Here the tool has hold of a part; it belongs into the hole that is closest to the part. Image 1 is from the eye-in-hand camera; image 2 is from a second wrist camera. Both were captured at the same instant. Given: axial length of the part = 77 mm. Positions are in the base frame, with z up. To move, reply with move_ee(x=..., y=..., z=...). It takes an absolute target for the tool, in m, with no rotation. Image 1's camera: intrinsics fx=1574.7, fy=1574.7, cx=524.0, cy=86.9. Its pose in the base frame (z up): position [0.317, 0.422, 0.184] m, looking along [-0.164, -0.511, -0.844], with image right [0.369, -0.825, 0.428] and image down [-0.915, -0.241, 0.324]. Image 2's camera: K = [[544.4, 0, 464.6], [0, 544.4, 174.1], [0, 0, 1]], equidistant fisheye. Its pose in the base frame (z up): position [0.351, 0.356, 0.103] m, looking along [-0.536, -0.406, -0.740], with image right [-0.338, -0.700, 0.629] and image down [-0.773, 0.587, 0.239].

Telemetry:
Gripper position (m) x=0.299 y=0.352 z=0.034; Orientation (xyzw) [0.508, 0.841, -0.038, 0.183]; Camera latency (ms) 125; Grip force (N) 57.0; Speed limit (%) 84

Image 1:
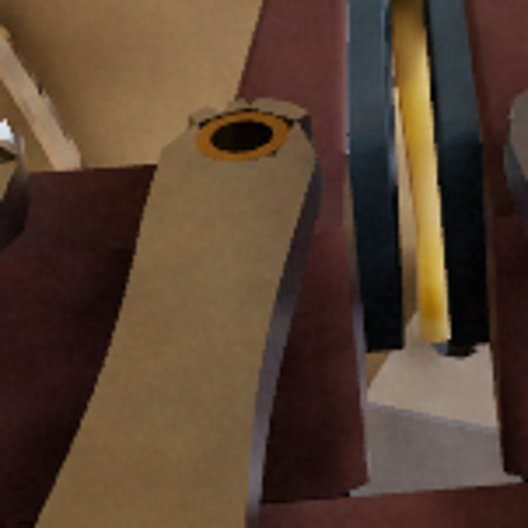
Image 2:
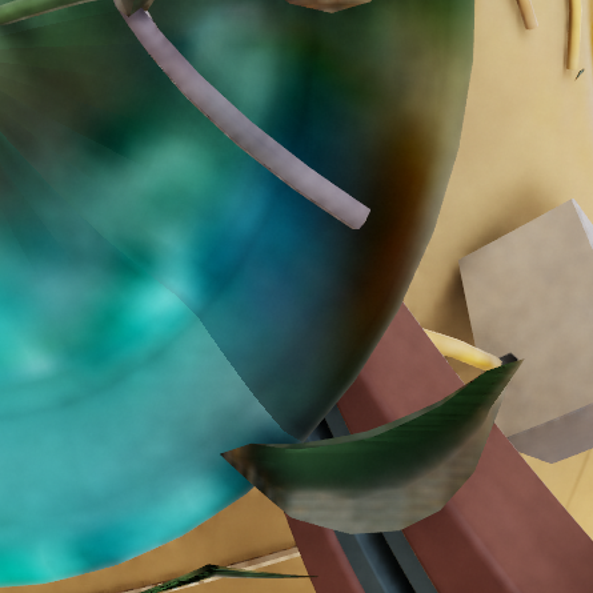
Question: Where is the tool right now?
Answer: x=0.299 y=0.352 z=0.034
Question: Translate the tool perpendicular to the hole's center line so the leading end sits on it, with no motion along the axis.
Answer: move_ee(x=0.299, y=0.350, z=0.036)
